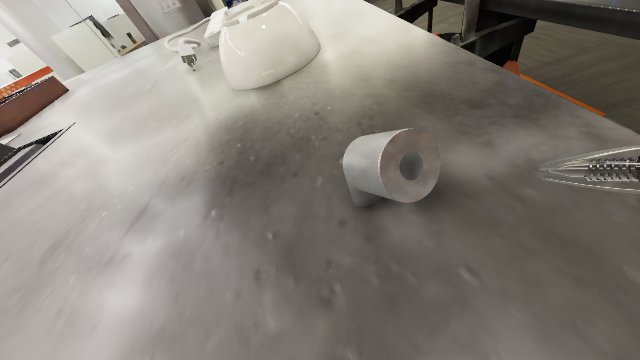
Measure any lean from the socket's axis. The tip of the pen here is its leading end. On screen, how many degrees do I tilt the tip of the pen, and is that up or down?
5.3°, up
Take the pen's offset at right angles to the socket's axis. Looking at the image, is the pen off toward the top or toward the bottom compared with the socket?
It's off toward the top of the image.
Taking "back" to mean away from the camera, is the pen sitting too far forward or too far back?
too far back
